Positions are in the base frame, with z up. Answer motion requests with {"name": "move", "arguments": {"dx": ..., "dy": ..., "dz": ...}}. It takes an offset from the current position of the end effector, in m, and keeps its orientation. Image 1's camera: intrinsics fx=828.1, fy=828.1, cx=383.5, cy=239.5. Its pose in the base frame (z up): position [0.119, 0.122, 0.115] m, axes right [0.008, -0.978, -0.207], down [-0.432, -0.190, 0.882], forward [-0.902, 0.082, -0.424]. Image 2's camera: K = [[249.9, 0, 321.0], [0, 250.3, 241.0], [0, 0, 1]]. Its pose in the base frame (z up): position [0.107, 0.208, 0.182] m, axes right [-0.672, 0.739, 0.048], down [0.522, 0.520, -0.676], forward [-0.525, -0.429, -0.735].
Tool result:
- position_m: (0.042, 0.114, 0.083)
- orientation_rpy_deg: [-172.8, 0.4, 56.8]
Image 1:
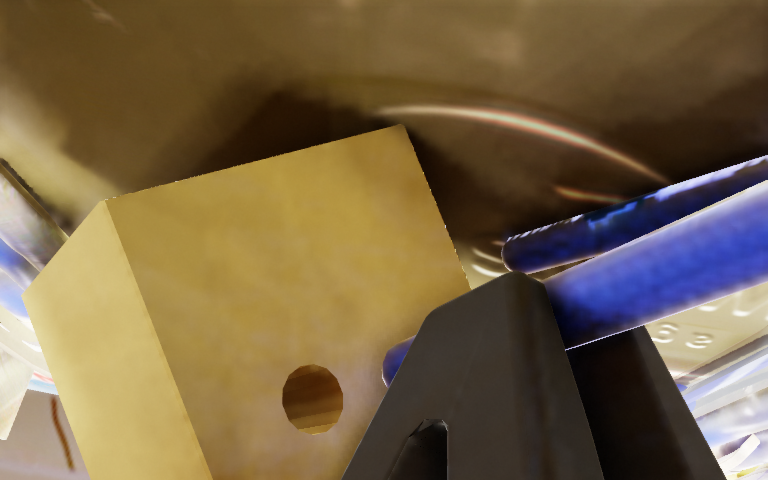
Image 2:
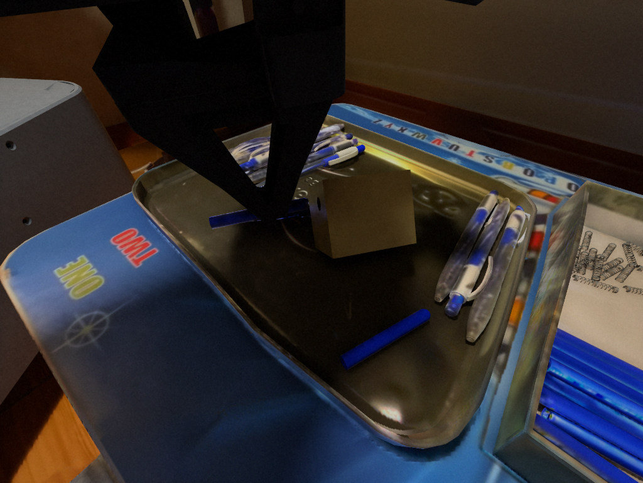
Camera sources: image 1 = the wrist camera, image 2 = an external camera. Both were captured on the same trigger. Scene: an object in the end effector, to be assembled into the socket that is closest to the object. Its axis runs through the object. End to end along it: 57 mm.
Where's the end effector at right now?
(0.042, 0.114, 0.083)
